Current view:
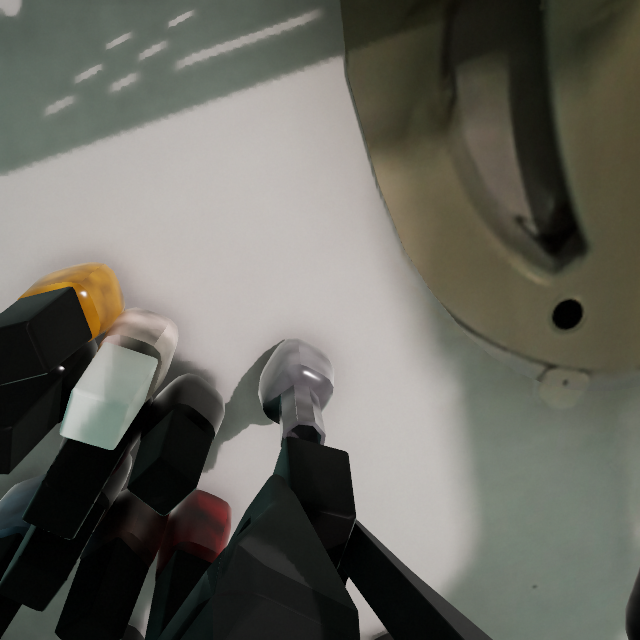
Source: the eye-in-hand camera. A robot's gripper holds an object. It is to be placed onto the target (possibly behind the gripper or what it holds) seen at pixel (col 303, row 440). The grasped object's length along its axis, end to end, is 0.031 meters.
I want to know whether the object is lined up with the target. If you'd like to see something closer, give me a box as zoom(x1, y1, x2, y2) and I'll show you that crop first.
zoom(170, 360, 380, 570)
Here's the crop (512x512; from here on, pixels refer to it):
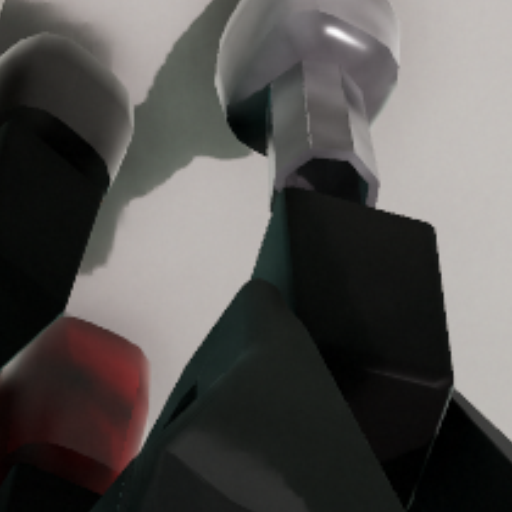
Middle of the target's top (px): [324, 196]
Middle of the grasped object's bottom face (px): [336, 277]
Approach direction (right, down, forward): [-0.09, -0.29, 0.95]
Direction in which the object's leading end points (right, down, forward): [-0.07, -0.22, 0.97]
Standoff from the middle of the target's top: 20 mm
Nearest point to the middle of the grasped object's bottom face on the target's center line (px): [334, 281]
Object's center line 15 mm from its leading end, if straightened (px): [345, 355]
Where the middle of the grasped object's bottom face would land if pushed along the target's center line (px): [325, 193]
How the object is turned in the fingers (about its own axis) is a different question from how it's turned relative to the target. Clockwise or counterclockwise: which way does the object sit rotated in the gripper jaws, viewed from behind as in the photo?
Counterclockwise
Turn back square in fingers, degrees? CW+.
+15°
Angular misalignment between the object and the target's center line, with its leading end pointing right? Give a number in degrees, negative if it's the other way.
0
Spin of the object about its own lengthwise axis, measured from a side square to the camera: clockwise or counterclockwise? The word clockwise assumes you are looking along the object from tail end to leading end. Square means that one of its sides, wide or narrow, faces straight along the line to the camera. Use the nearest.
Clockwise
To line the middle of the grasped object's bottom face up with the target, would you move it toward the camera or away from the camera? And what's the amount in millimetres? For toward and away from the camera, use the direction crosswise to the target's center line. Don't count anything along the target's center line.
0 mm
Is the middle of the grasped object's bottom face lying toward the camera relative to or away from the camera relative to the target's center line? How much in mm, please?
0 mm
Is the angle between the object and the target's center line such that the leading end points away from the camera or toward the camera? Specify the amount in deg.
Away, 5°
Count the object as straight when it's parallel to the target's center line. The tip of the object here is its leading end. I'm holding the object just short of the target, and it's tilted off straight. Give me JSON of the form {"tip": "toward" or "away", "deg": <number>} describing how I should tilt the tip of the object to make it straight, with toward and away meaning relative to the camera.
{"tip": "toward", "deg": 5}
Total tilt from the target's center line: 5°
